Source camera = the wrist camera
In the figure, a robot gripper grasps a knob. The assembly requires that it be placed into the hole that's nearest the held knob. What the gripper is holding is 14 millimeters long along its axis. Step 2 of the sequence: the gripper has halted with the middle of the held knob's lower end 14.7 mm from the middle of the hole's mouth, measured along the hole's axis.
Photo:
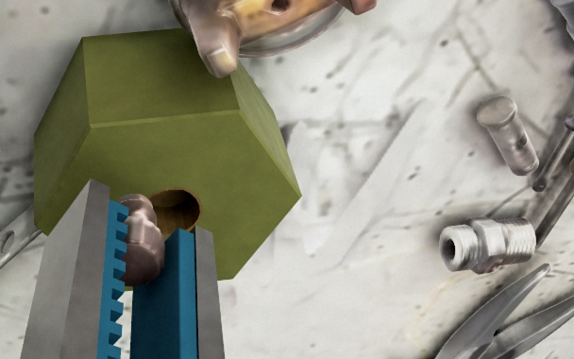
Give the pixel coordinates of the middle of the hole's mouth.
(170, 212)
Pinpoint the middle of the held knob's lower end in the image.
(133, 207)
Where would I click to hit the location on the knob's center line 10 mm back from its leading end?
(131, 249)
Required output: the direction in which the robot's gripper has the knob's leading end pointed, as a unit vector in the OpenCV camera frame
[-0.01, -0.74, 0.67]
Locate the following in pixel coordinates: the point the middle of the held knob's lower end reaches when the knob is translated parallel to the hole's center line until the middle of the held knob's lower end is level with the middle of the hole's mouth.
(126, 153)
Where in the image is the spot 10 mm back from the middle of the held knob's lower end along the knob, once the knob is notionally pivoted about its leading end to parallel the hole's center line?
(138, 248)
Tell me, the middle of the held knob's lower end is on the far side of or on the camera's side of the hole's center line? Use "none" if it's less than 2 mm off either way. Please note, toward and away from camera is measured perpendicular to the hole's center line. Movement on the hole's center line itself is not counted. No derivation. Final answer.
camera's side
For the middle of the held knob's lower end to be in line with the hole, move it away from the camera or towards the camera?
away
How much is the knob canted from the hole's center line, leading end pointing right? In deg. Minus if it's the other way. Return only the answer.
7
